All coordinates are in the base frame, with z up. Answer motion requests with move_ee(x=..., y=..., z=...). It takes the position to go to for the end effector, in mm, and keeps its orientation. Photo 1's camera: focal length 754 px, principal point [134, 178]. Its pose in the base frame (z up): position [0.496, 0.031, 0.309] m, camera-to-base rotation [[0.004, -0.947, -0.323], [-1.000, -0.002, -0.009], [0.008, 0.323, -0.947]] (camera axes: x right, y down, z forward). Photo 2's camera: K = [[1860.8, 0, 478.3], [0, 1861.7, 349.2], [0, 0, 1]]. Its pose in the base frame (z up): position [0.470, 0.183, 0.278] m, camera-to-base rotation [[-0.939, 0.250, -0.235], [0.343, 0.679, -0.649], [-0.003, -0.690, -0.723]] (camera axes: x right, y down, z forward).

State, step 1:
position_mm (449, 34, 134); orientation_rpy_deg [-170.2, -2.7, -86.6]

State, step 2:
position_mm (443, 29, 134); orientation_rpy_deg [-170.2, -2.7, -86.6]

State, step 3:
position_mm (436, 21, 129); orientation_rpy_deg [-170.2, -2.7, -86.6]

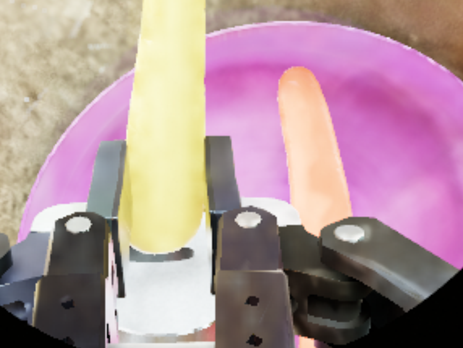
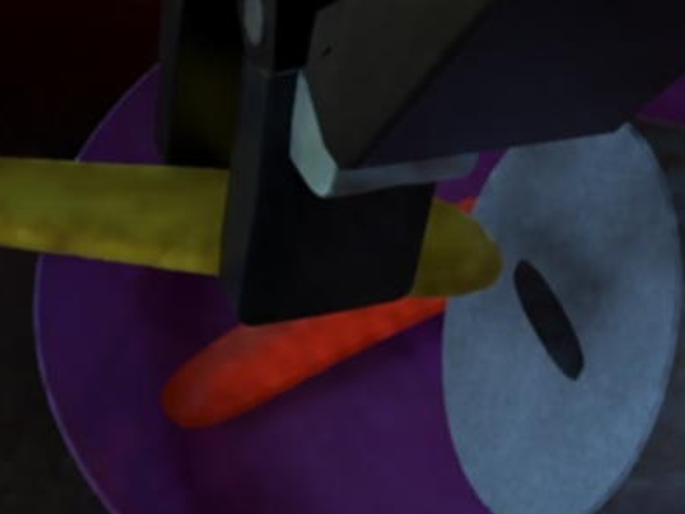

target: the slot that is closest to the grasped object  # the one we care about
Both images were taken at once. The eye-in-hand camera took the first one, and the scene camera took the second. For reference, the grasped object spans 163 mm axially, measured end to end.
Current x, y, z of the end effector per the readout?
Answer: (436, 21, 129)
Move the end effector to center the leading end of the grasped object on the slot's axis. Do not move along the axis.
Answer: move_ee(x=440, y=21, z=120)
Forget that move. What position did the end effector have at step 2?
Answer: (443, 29, 134)
